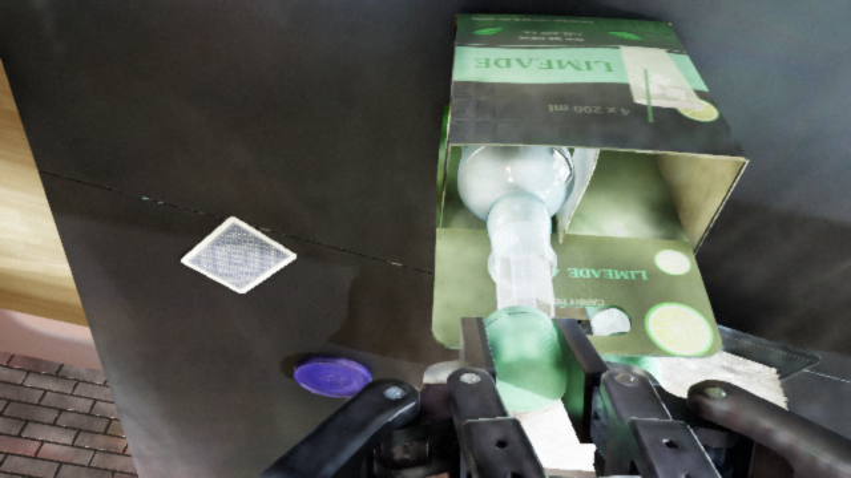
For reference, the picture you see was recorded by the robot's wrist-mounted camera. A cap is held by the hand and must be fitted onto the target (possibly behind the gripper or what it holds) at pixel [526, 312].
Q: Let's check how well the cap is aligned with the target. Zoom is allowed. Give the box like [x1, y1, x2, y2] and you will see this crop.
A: [440, 240, 600, 400]
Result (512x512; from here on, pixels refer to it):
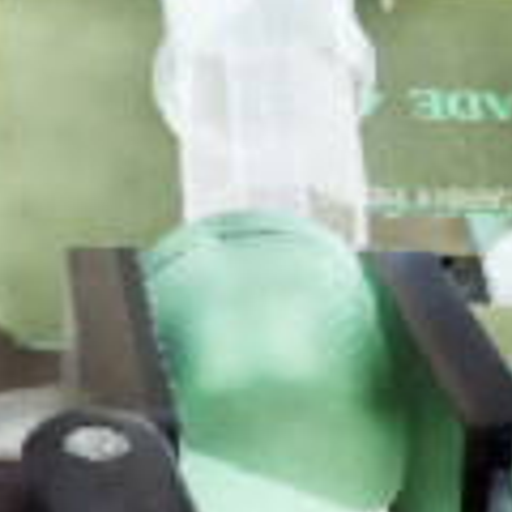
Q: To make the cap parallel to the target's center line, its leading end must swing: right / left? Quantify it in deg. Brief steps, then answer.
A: Leading end at x=243, y=297
20 mm back along its center line: x=274, y=450
If it were straight, that would be at x=255, y=478
The difference has a component of 20.8 px right
At about 10.71 px/mm, that's 20.8 / 10.71 = 1.9 mm
Its back end leans asin(1.9 / 20) = 5° that way, so its leading end points left
=> Right, 5°
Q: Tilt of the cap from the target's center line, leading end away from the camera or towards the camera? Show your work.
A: If it were straight, the cap would be seen about 59° from end-on
It's seen about 46° from end-on
Its back end leans 59 - 46 = 13° towards the camera, so its leading end points away from the camera
=> Away
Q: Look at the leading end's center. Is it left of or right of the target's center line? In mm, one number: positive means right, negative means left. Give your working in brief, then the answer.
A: Leading end at x=243, y=297, target at x=275, y=230
Gap along the axis ≈ 8.1 mm
Pushed straight on, it lands at x=238, y=231
Its miss has a component of 36.6 px left
Scale that way ≈ 9.46 px/mm
Offset = 36.6 / 9.46 = 3.9 mm
=> -3.9
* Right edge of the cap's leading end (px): x=364, y=283
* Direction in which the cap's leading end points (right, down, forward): [0.01, -0.56, 0.83]
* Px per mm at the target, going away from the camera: 5.2
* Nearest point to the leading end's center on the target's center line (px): x=281, y=296
